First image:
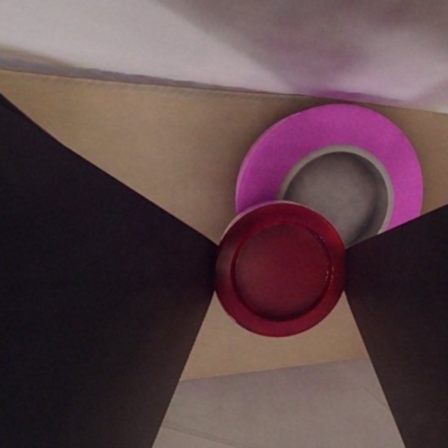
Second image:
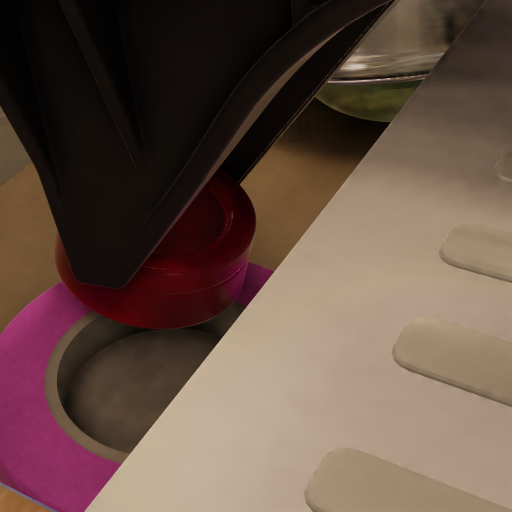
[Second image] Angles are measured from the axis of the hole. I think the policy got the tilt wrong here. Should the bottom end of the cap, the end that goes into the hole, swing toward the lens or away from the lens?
toward

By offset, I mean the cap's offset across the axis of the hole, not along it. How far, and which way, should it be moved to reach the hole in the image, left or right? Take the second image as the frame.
1 mm right

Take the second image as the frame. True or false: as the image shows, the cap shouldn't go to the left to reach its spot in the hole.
True

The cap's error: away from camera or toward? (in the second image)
Away from the camera.

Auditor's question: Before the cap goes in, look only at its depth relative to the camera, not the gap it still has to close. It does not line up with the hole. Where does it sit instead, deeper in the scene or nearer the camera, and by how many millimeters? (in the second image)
Deeper in the scene, 31 mm

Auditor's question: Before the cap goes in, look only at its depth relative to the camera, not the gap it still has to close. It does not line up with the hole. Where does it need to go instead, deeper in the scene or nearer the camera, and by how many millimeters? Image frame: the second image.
Nearer the camera, 31 mm

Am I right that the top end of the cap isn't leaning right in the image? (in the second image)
No

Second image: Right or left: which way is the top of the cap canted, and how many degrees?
Right, 12 degrees

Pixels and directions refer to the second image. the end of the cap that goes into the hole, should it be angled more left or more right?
right
